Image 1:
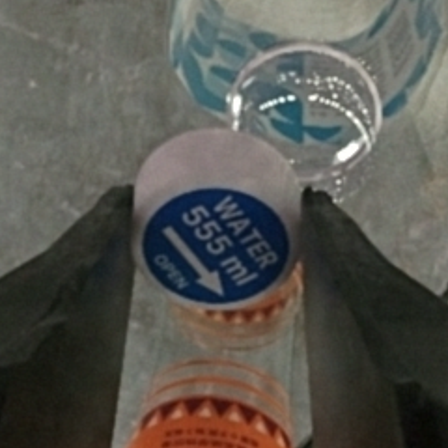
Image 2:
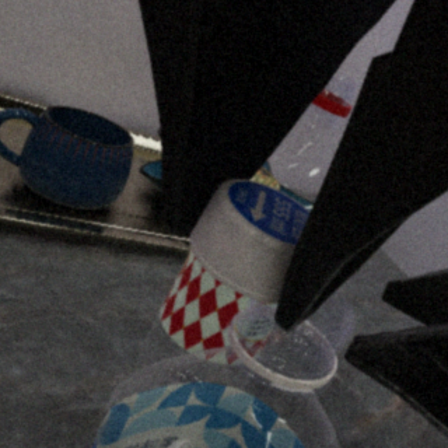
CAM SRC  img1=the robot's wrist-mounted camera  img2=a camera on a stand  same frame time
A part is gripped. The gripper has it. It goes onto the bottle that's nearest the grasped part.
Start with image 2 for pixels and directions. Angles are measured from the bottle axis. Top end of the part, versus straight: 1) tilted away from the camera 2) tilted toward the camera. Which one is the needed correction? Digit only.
1
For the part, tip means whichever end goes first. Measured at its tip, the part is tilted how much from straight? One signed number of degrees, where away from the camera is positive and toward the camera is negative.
+2.5°
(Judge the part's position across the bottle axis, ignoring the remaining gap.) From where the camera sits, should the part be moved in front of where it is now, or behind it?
behind
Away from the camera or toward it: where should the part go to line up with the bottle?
Away from it
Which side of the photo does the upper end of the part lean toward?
The right.
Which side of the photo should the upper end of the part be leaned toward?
The left.
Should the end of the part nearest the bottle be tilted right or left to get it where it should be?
right
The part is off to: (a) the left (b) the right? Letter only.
a
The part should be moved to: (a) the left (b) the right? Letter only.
b
